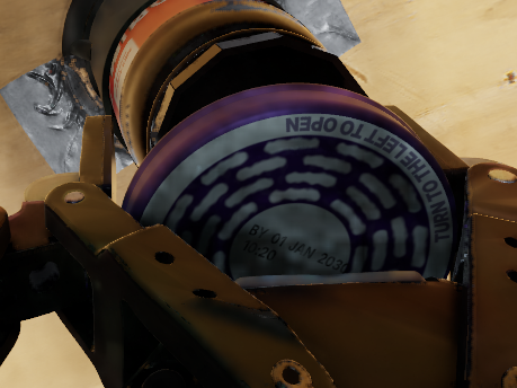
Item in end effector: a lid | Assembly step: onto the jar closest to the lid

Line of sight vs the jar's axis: 29°
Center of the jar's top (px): (267, 149)
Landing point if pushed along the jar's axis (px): (231, 165)
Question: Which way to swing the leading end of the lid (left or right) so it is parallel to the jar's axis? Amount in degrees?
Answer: Left, 4°
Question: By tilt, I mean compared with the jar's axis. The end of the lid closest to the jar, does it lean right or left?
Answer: It leans right.
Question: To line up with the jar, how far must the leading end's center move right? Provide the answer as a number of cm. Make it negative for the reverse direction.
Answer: 0.95
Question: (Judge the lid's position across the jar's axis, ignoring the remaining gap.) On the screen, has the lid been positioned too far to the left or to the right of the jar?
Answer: It has been positioned too far to the left.
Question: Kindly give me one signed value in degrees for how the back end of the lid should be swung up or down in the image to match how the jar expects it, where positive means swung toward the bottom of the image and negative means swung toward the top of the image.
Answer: -6°
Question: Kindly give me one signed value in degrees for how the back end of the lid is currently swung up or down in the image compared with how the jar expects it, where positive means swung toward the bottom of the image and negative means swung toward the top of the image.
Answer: +6°
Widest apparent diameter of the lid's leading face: 327 px
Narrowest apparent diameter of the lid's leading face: 268 px
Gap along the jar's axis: 3.47 cm
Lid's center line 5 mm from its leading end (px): (285, 247)
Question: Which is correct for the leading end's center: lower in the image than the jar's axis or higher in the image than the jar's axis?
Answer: Lower
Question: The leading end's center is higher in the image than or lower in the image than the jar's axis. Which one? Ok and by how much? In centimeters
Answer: Lower, 0.42 cm
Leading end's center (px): (278, 232)
